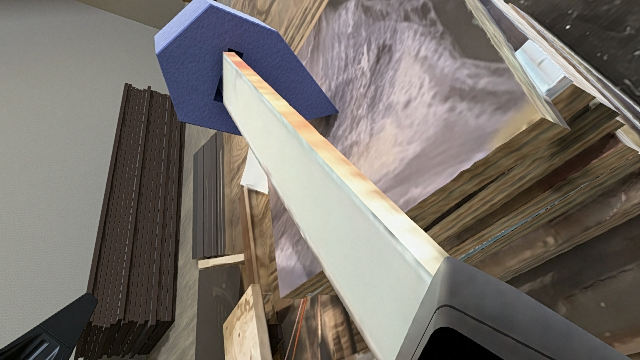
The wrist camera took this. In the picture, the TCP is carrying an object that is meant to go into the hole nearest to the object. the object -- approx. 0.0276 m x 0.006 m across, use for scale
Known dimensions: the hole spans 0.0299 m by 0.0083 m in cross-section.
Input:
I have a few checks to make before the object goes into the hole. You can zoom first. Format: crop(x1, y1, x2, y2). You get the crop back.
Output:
crop(150, 30, 300, 180)
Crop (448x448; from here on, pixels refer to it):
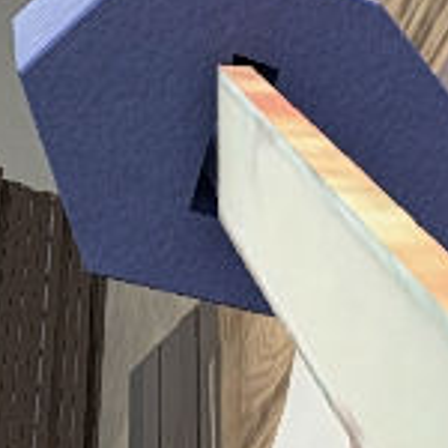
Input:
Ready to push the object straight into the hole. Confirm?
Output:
Not yet. Roll the object 16.1 deg clockwise, as seen from its rear end. Then slide it straight in.
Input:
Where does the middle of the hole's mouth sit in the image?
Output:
(233, 141)
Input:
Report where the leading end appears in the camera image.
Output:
(233, 144)
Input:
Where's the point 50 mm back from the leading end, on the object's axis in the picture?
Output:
(300, 230)
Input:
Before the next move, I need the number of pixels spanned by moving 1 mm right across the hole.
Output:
5.5
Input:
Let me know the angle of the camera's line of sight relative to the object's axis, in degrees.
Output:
17.3 deg
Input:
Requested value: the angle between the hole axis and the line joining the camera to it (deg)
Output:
17.6 deg
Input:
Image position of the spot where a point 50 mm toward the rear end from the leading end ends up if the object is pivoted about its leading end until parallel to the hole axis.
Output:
(293, 237)
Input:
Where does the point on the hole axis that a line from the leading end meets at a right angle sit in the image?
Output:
(234, 143)
